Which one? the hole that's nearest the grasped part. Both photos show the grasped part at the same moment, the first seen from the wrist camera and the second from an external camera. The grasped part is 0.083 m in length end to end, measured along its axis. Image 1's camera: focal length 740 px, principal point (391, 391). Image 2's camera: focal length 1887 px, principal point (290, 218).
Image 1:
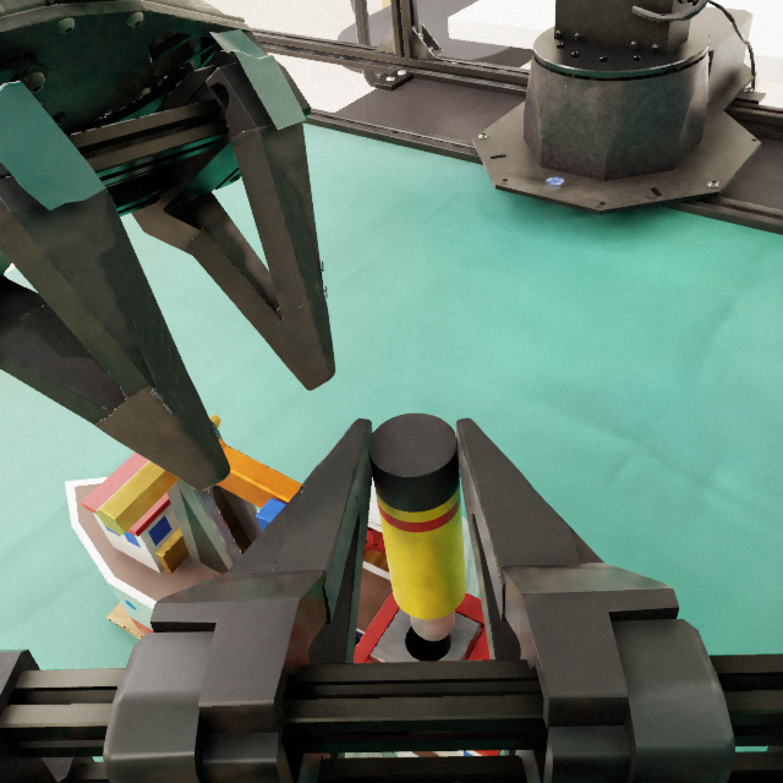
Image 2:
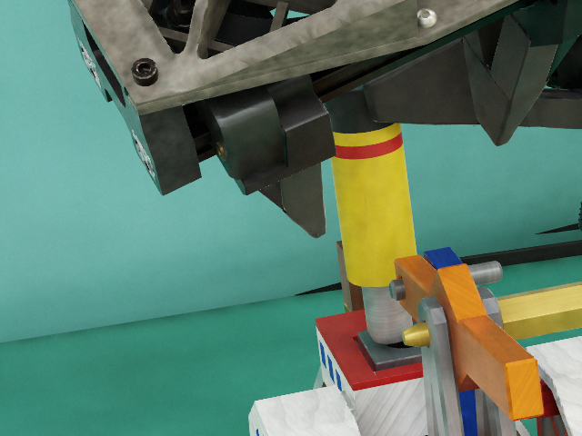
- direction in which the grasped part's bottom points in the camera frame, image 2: [0.14, 0.93, 0.34]

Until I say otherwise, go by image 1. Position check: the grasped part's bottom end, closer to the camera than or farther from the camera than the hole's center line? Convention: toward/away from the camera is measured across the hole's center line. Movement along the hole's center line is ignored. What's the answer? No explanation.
farther

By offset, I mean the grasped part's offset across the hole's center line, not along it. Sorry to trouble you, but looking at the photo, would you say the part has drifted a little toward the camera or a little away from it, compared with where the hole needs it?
away
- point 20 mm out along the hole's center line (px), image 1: (423, 606)
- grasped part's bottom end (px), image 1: (433, 624)
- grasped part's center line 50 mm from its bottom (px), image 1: (422, 527)
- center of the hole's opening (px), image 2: (405, 338)
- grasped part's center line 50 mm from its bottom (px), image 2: (371, 184)
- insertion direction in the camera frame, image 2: [0.12, 0.93, 0.34]

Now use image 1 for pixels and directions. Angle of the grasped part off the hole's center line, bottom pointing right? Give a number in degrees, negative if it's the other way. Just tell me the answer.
0

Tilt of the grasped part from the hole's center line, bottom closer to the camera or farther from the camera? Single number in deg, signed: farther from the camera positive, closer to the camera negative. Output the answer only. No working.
-1
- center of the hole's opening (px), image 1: (428, 640)
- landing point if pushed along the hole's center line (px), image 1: (434, 627)
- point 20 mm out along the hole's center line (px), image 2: (399, 278)
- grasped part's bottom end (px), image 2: (391, 336)
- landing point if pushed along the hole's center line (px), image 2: (391, 341)

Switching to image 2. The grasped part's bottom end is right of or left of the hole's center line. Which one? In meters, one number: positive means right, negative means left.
-0.0044
